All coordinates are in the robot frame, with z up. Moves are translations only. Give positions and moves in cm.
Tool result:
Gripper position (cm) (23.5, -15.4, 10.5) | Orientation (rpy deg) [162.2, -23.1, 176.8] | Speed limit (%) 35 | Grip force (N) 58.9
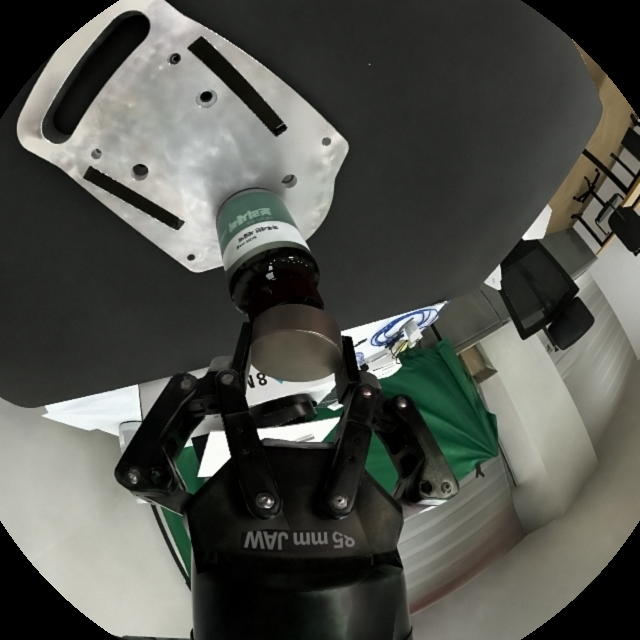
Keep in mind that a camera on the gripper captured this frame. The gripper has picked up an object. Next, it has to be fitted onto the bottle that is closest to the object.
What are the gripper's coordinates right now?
(23.5, -15.4, 10.5)
